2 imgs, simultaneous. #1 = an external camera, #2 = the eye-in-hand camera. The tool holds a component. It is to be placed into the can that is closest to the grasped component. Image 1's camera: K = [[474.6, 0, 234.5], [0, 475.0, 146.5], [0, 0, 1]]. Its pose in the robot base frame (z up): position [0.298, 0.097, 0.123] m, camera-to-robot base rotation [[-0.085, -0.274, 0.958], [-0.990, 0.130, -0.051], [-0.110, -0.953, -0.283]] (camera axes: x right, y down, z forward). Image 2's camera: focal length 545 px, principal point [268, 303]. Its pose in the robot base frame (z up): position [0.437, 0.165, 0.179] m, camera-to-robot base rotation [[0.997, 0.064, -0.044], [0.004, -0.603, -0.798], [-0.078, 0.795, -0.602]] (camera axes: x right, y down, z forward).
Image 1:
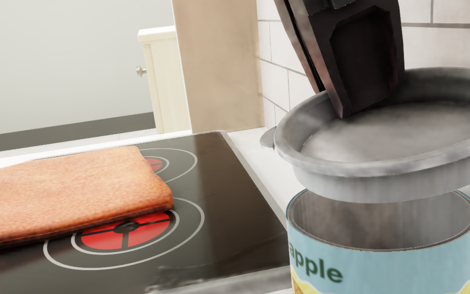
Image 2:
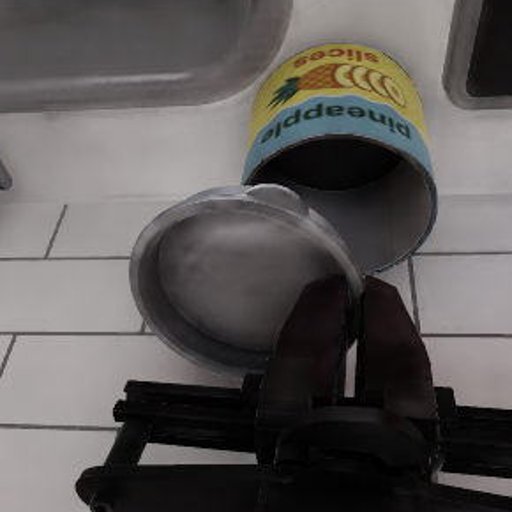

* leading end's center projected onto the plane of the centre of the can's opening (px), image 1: [396, 239]
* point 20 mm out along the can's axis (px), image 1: [375, 153]
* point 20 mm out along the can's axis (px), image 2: [334, 264]
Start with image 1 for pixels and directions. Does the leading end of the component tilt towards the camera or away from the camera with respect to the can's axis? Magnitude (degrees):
9 degrees away
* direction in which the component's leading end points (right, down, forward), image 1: [0.28, 0.88, 0.38]
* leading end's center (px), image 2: [251, 276]
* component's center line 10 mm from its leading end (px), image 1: [389, 115]
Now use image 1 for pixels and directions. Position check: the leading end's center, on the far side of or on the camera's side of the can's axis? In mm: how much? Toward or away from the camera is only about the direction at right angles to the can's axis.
23 mm to the camera's side
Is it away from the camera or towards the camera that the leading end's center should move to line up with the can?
away
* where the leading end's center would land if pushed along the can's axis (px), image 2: [260, 206]
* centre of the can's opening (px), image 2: [334, 217]
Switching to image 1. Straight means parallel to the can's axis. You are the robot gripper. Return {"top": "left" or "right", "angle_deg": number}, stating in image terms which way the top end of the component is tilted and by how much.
{"top": "left", "angle_deg": 8}
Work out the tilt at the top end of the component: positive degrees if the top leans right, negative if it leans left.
-8°
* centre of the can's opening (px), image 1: [377, 207]
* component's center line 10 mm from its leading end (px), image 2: [244, 299]
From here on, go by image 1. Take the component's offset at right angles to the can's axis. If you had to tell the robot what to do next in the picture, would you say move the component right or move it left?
I'd say move it left.
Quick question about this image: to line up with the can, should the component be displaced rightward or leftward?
It should be displaced leftward.
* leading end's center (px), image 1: [395, 147]
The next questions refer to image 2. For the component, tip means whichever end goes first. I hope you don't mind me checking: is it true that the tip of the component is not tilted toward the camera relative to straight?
Yes
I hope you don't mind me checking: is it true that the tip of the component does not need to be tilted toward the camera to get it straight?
No
